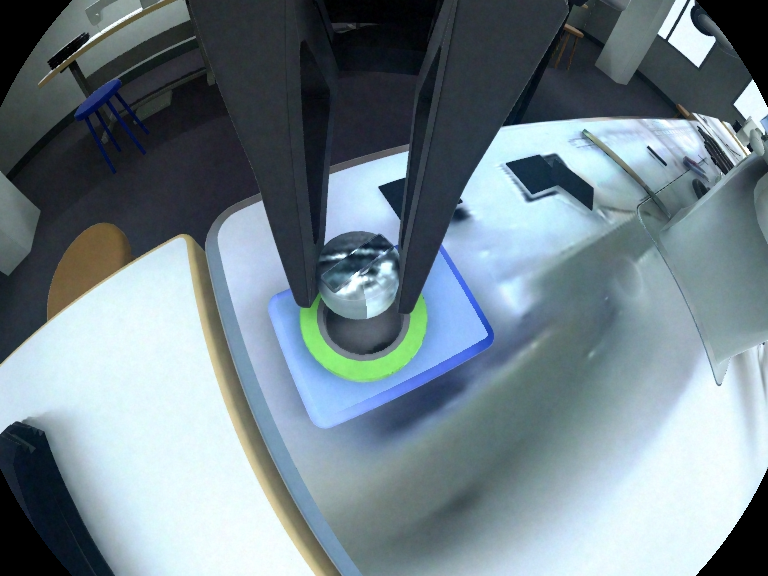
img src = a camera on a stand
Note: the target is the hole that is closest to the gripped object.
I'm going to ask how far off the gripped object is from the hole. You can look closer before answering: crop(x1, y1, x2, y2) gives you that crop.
crop(310, 190, 530, 410)
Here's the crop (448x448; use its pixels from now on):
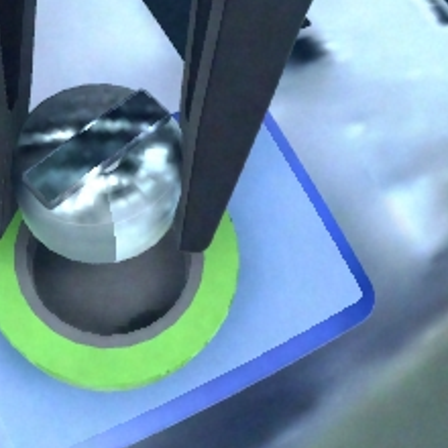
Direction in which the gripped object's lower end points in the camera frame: [-0.06, 0.42, 0.90]
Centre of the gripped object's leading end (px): (99, 187)
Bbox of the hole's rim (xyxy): [26, 176, 192, 335]
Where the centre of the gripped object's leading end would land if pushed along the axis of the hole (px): (100, 200)
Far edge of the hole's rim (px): (106, 176)

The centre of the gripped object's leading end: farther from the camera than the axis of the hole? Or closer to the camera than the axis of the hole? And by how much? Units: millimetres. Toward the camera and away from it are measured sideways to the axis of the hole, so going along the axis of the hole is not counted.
8 mm farther

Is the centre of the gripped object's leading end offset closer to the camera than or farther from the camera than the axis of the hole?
Farther
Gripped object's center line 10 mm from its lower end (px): (98, 152)
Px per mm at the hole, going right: 7.0
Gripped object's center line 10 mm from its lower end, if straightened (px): (98, 156)
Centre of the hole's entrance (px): (109, 252)

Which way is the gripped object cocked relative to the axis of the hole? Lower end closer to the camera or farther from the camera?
Closer
